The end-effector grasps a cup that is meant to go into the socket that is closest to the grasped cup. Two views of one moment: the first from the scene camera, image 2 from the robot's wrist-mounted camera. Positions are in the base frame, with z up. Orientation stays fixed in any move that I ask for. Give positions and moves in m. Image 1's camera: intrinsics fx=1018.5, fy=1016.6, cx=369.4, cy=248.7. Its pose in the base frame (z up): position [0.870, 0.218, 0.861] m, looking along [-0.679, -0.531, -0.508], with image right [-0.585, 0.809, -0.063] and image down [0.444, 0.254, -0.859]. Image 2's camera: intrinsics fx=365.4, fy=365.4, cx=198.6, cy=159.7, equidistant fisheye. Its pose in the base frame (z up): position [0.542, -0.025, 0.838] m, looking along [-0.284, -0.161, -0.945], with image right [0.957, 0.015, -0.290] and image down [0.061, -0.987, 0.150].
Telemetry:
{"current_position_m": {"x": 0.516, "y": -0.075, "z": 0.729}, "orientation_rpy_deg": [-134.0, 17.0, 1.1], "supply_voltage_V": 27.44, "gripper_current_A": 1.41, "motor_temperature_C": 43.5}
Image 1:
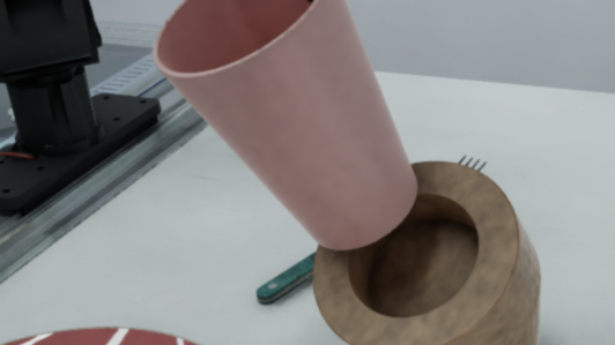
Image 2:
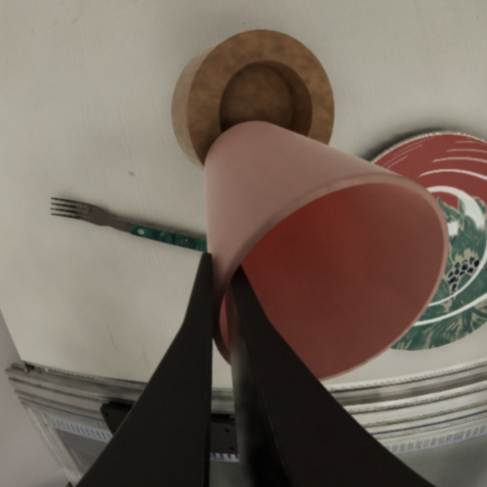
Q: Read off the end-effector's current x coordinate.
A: 0.516 m
